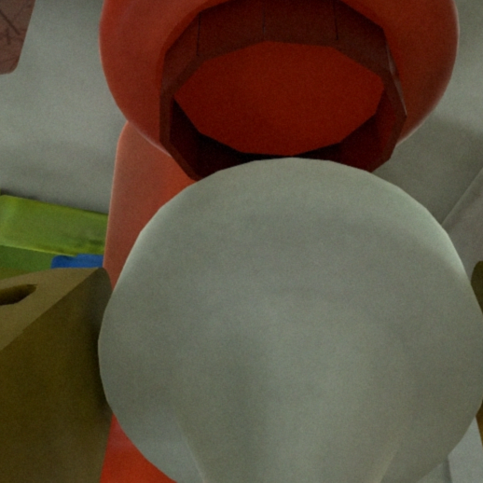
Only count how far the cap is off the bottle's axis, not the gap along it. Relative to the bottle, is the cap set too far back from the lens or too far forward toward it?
Too far back from the lens, 1.9 mm.
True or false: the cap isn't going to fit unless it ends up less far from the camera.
True
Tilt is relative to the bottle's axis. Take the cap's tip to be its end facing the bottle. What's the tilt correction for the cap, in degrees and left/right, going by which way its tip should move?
2° left
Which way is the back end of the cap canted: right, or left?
It's canted left.
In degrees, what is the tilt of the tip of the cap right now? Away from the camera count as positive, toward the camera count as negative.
+27°
